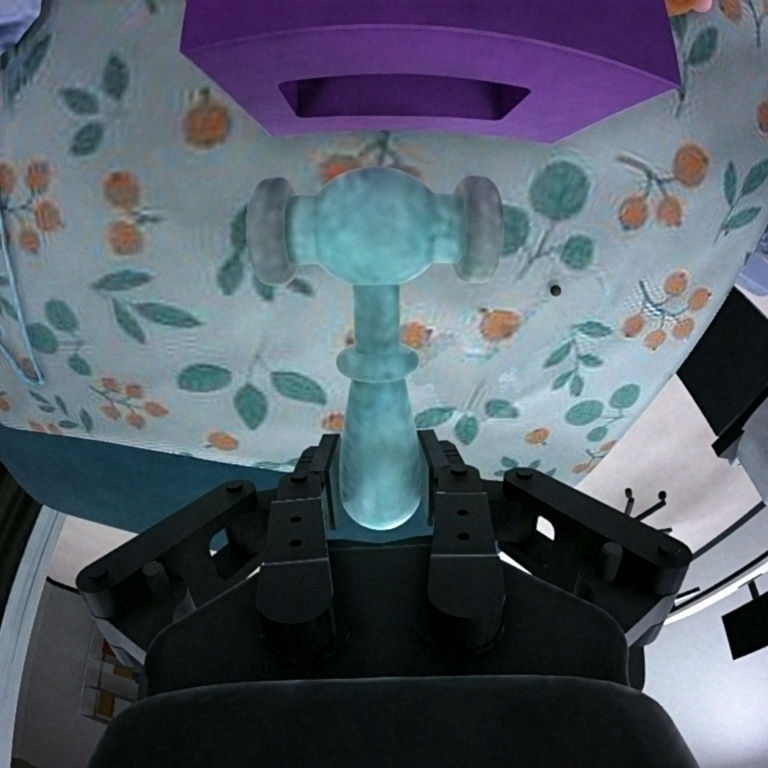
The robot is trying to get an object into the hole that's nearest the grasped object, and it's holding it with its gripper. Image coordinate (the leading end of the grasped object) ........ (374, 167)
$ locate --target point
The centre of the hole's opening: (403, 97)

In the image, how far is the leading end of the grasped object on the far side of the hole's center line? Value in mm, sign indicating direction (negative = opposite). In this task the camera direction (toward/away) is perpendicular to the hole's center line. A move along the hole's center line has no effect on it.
-2.3
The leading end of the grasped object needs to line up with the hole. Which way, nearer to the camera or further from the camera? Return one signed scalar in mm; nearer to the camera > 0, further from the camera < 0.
-2.3
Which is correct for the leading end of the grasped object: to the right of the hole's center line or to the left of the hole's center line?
left
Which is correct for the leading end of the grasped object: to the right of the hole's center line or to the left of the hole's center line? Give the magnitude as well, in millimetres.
9.2 mm left
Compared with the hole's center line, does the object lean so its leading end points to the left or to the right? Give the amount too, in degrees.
0 degrees
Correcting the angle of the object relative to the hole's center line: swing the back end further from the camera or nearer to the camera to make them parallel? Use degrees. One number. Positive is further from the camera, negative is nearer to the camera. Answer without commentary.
0
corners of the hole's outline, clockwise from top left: (273, 80), (536, 87), (498, 122), (298, 119)
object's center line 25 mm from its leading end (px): (375, 247)
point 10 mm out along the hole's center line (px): (404, 125)
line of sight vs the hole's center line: 68 degrees
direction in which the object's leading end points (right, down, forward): [-0.01, -0.94, -0.34]
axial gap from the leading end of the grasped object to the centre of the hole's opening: 24.6 mm
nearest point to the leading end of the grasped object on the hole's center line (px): (404, 168)
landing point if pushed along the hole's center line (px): (373, 95)
